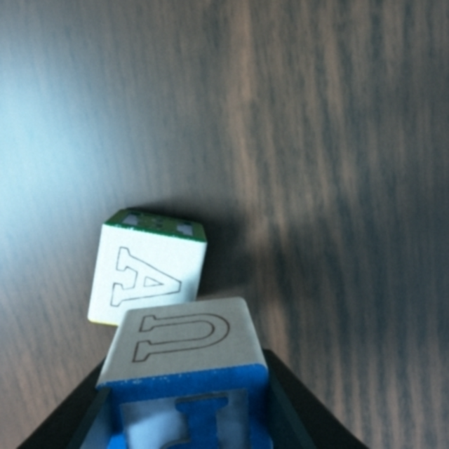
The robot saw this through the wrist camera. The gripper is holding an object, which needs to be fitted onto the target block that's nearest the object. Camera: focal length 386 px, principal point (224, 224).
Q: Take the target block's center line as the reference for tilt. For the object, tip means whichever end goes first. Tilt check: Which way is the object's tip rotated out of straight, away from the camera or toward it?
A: The tip is rotated 3° toward the camera.
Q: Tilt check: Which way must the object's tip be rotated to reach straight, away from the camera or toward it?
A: The tip must be rotated 3° away from the camera.
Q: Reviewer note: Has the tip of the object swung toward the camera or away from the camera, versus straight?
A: The tip has swung 3° toward the camera.
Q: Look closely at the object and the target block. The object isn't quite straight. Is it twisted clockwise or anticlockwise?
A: anticlockwise
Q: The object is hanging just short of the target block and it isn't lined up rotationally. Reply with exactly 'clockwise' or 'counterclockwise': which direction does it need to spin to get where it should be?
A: clockwise
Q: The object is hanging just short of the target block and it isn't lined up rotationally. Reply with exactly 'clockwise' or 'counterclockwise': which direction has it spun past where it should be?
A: counterclockwise
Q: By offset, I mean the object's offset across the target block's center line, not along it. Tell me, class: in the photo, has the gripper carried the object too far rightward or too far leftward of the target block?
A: It has carried it too far rightward.
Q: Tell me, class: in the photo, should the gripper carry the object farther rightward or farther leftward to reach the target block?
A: It should carry it farther leftward.
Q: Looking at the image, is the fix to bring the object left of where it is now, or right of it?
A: The fix is to bring it left.
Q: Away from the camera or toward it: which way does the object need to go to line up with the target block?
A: toward
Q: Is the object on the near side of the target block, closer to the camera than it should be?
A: No
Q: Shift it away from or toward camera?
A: Toward
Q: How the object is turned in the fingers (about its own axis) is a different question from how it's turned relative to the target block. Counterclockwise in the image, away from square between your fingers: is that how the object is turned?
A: Yes
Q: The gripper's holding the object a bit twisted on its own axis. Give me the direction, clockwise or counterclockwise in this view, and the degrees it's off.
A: Counterclockwise, 7°
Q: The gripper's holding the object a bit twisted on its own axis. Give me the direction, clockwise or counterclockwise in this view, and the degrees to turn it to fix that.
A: Clockwise, 7°
